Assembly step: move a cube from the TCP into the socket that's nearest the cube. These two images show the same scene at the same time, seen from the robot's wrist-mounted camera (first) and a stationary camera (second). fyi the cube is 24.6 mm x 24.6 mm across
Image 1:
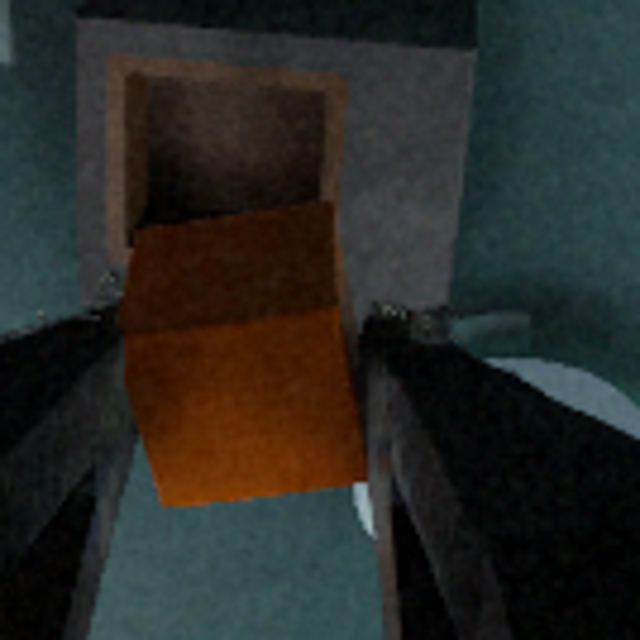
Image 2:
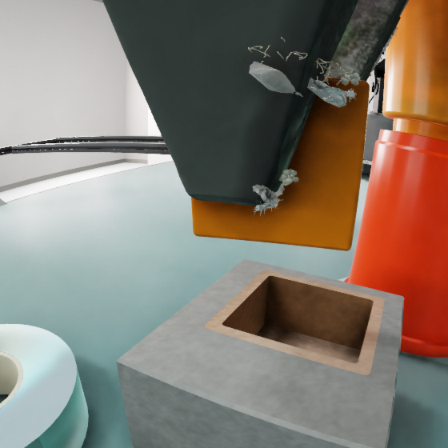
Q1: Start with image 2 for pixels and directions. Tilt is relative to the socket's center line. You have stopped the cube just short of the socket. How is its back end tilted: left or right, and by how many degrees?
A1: Left, 2°
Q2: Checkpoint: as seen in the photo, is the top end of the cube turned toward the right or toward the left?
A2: left
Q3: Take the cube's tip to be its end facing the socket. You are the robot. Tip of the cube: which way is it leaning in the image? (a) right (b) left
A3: a
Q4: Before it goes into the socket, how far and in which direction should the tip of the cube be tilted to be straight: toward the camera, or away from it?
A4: 6° toward the camera
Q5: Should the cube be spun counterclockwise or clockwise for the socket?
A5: Clockwise
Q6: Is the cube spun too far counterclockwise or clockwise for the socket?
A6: Counterclockwise
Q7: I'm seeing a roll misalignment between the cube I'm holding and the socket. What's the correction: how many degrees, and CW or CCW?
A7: 13° CW
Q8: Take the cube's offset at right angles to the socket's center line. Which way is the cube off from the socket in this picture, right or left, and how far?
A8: Left, 7.6 mm
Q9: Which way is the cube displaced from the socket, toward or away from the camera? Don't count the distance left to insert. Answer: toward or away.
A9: toward
